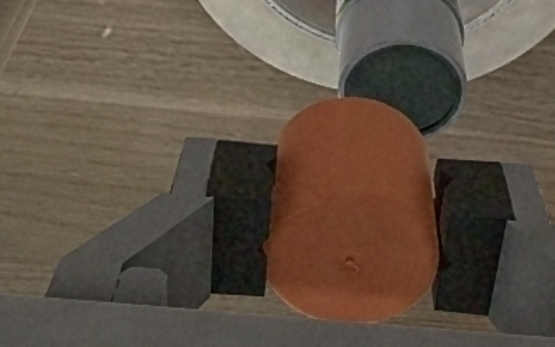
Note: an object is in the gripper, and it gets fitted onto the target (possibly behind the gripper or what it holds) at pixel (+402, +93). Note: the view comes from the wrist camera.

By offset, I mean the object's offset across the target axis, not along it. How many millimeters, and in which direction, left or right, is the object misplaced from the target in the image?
10 mm, left

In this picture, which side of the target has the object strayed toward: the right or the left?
It has strayed toward the left.

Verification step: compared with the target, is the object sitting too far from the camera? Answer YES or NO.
NO

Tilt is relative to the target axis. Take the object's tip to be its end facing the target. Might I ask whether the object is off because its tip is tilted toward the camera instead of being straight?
No

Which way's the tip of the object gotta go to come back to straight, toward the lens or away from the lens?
Toward
